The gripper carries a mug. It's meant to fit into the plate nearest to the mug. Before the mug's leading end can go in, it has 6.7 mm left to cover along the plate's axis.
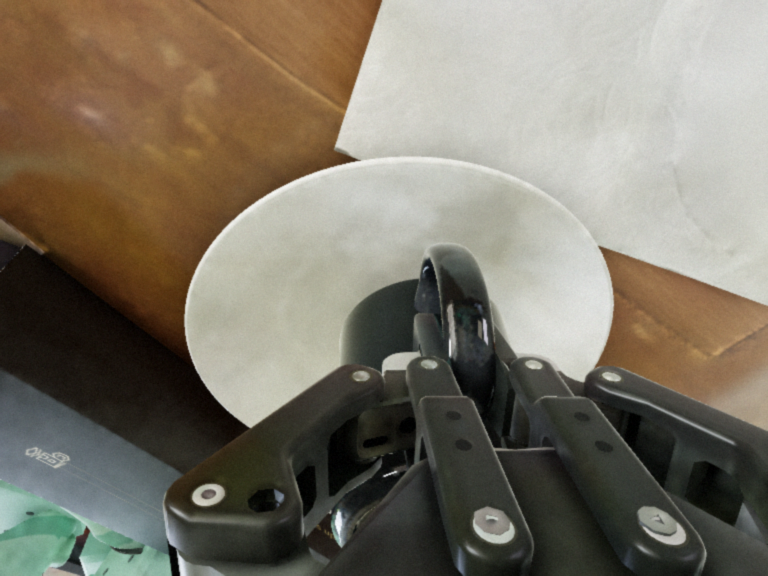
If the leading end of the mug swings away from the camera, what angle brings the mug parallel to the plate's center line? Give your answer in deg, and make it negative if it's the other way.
-1
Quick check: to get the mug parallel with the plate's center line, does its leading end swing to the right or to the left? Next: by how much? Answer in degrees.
0°
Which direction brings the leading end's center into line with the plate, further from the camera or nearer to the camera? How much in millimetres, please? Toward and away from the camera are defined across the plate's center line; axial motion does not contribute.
15 mm further
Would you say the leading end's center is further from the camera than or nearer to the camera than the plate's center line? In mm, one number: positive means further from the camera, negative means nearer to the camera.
-15
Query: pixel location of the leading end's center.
(422, 341)
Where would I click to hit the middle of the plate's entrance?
(398, 353)
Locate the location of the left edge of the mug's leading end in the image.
(340, 349)
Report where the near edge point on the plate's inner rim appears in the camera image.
(374, 167)
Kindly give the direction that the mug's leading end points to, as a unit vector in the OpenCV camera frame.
[-0.03, -0.63, 0.78]
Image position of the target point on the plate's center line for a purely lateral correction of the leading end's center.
(399, 363)
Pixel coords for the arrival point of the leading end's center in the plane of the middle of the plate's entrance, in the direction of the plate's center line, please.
(420, 331)
